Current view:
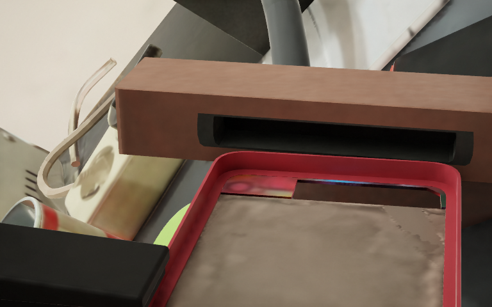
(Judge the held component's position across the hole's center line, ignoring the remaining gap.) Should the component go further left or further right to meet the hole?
left

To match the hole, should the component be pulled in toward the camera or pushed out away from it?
Pulled in

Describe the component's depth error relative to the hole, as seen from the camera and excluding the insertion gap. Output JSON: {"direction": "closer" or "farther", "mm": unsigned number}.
{"direction": "farther", "mm": 3.4}

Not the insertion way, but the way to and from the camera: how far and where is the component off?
3.4 mm too far from the camera
